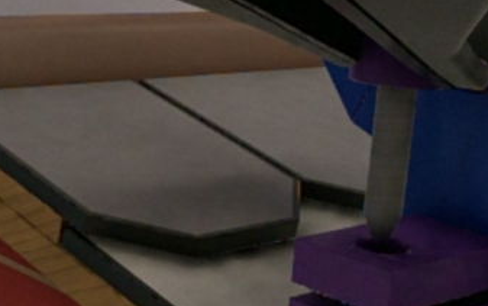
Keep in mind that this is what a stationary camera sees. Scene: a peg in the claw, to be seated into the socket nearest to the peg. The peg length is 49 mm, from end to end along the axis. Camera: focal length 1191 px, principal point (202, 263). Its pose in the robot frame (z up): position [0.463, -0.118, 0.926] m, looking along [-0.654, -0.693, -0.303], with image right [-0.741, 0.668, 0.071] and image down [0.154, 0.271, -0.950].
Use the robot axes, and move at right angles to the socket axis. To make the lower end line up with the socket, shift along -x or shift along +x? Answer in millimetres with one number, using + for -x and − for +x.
2
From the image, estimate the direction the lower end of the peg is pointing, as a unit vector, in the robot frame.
[0.05, 0.04, -1.00]
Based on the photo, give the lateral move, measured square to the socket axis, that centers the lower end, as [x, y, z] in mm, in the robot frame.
[-2.2, -0.9, 0.0]
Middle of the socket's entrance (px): (382, 244)
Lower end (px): (379, 238)
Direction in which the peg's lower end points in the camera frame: [-0.08, 0.97, 0.24]
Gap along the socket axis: 2 mm
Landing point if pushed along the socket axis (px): (378, 248)
